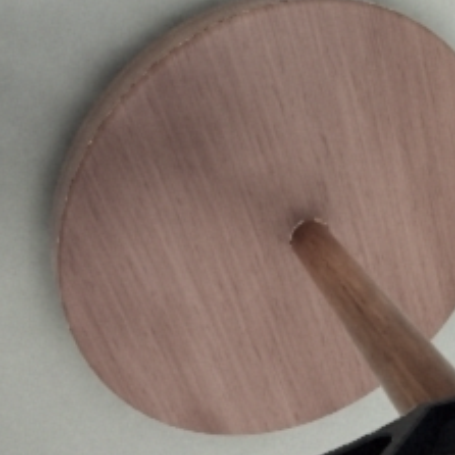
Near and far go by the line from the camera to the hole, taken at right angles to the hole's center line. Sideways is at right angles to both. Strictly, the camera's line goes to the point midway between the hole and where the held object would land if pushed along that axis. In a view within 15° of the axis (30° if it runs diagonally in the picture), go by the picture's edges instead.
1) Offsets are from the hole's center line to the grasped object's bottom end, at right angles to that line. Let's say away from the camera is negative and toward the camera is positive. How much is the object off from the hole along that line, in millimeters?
+2.0 mm

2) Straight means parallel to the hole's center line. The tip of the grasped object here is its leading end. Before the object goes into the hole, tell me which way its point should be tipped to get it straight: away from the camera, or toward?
Toward

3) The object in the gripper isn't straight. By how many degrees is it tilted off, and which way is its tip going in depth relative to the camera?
20°, tip away from the camera

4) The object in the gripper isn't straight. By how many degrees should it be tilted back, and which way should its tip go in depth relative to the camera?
20°, tip toward the camera

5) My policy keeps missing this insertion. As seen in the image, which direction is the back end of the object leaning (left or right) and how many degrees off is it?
Left, 2 degrees

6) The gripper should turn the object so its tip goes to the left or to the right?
So the tip goes to the left.
